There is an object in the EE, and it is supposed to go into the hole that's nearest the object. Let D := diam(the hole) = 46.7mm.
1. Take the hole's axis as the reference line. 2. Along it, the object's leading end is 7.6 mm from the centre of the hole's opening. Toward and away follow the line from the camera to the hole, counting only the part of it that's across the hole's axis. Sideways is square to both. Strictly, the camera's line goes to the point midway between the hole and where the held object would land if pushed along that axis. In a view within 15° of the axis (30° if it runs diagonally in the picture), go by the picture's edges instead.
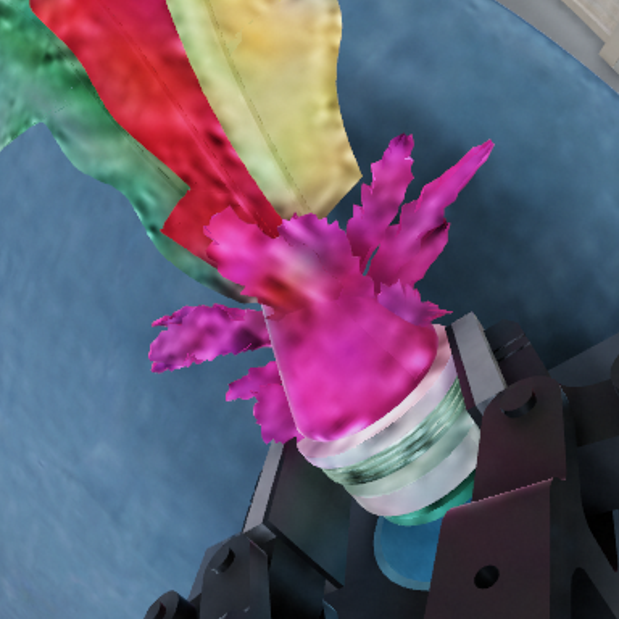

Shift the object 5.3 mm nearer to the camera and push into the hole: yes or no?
Yes. It's already straight, so go ahead.
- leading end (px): (437, 468)
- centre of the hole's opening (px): (460, 498)
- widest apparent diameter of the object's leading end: 143 px
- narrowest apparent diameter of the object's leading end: 81 px
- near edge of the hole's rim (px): (503, 552)
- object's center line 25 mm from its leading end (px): (377, 392)
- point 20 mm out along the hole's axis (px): (415, 441)
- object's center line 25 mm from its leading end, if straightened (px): (377, 391)
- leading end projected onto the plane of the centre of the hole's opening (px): (453, 488)
